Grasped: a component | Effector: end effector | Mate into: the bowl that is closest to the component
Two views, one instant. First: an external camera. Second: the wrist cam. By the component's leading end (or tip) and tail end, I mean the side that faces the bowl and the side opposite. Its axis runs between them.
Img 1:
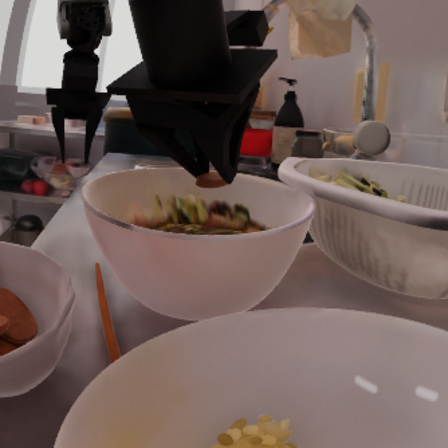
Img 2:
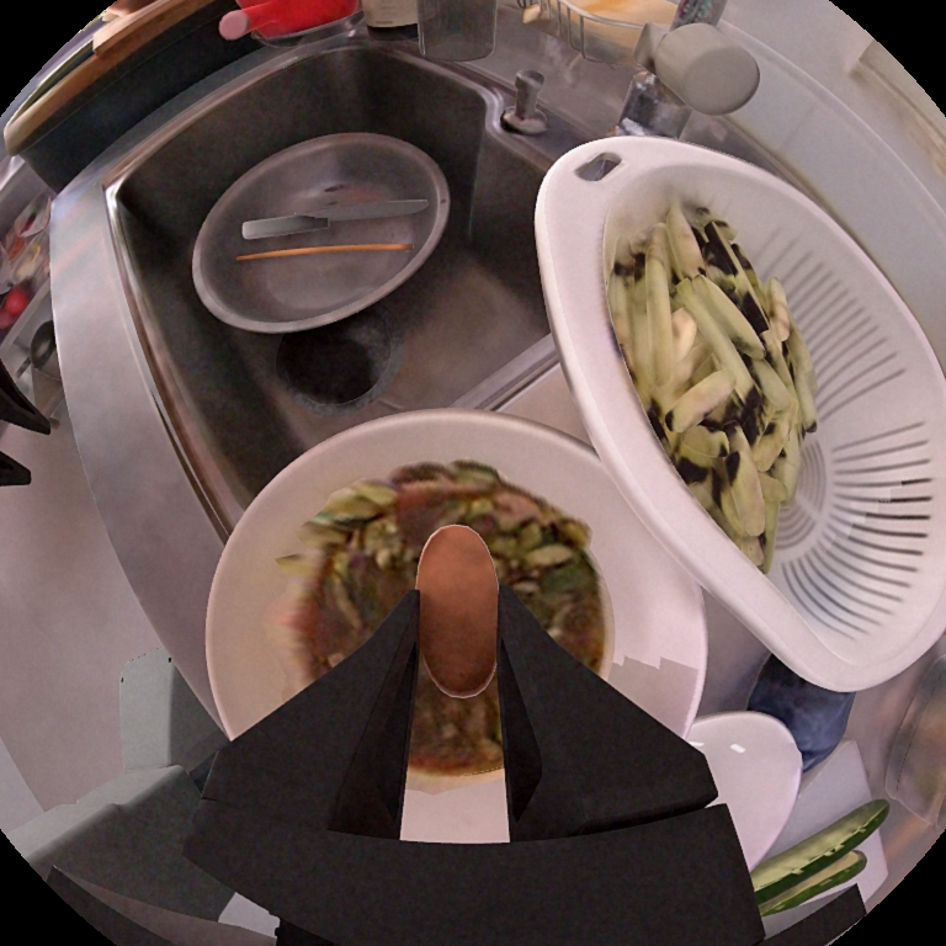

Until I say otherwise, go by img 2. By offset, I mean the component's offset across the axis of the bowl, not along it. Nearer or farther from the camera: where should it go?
farther
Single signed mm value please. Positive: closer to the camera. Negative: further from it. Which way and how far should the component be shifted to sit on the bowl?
-24.9
